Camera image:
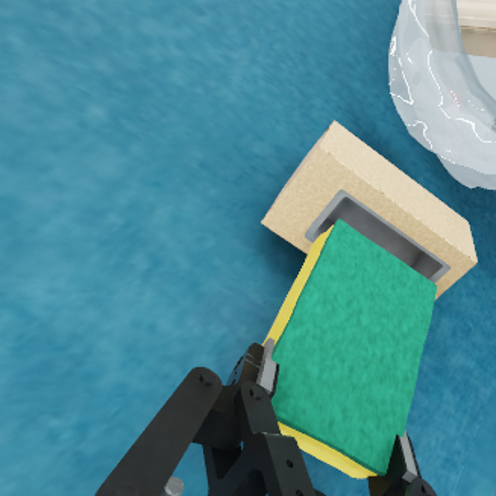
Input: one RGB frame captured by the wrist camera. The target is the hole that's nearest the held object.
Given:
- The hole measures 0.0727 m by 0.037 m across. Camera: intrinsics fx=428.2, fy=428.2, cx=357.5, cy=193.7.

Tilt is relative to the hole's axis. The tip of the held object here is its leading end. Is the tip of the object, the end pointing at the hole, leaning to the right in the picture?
Yes

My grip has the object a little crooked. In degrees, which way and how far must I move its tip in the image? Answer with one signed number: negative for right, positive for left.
10.3°

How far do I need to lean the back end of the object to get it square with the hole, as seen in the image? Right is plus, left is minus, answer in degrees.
10.3°

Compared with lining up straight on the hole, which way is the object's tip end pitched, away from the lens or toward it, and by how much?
Toward the lens, 19.7°
